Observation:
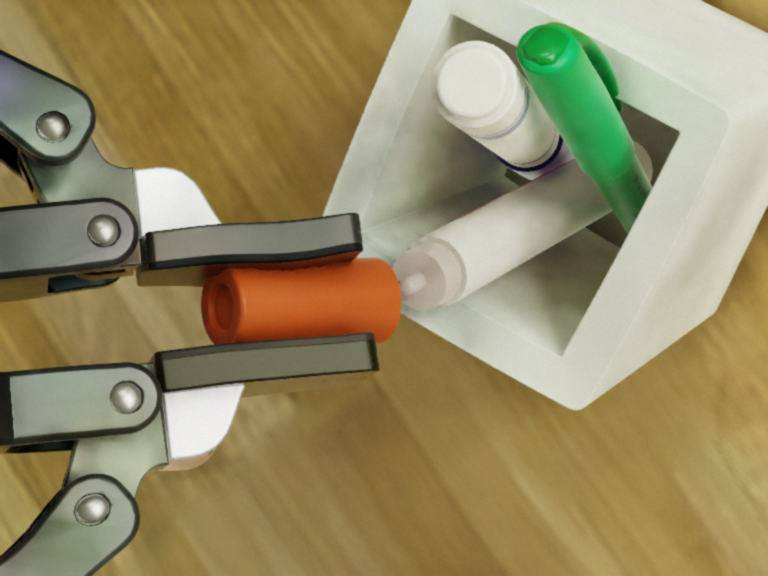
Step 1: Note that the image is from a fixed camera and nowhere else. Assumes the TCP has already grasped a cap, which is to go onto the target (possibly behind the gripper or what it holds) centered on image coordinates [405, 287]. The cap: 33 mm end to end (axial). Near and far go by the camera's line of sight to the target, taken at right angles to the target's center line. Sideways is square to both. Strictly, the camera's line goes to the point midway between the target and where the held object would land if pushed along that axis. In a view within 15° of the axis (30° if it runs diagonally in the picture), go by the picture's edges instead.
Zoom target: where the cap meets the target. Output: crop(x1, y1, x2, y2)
crop(230, 180, 470, 420)
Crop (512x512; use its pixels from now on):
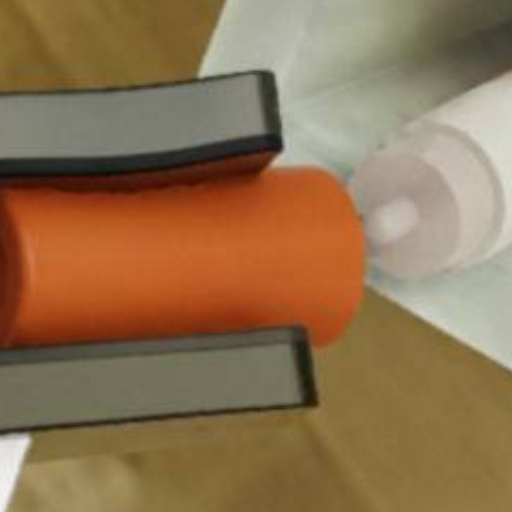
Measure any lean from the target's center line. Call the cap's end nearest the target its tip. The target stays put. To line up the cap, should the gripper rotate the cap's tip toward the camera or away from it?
Rotate the tip 25° away from the camera.
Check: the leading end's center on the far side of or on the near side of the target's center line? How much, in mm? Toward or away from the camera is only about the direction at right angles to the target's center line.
0 mm
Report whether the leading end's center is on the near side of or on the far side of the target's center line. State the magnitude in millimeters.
0 mm
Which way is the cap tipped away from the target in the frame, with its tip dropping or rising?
dropping
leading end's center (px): (313, 257)
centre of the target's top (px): (374, 228)
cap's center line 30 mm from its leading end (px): (10, 269)
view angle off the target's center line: 27°
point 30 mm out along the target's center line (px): (223, 298)
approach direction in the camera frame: [0.42, -0.19, 0.89]
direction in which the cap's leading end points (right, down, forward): [0.82, -0.03, 0.57]
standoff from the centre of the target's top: 12 mm
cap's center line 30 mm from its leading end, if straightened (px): (151, 331)
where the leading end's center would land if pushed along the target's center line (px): (372, 230)
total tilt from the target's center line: 31°
